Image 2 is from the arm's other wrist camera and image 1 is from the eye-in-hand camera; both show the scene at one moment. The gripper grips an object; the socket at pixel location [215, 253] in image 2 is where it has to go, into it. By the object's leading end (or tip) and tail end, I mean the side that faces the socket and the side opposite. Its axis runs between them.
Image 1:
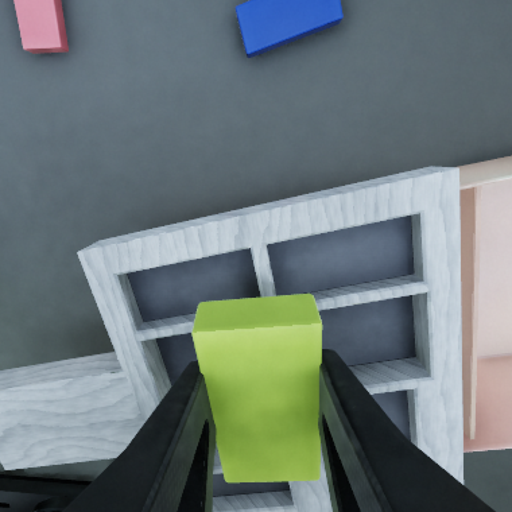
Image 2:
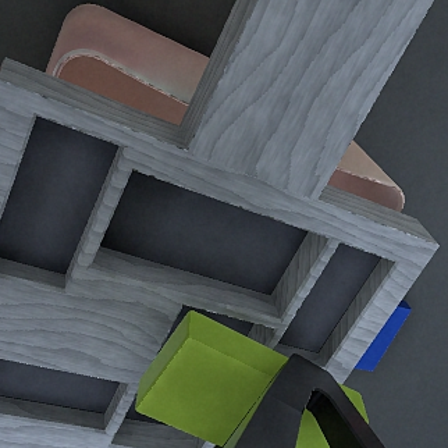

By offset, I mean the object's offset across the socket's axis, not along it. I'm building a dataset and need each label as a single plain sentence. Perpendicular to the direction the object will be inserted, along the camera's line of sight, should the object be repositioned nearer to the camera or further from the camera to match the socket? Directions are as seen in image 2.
It should be repositioned nearer to the camera.

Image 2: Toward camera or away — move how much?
34 mm toward the camera.

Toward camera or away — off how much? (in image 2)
34 mm away from the camera.

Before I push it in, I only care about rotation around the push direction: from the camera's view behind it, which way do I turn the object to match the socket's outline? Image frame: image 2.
Counterclockwise

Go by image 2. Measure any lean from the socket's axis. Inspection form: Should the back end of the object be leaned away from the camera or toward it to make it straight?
The back end should be leaned 6° away from the camera.

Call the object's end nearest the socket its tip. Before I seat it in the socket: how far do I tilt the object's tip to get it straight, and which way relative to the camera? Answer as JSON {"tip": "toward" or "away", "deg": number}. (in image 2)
{"tip": "toward", "deg": 6}

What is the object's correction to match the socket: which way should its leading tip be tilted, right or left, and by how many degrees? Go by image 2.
Left, 8 degrees

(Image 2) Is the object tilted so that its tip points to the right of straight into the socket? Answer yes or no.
yes

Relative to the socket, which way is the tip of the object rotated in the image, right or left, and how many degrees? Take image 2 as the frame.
Right, 8 degrees
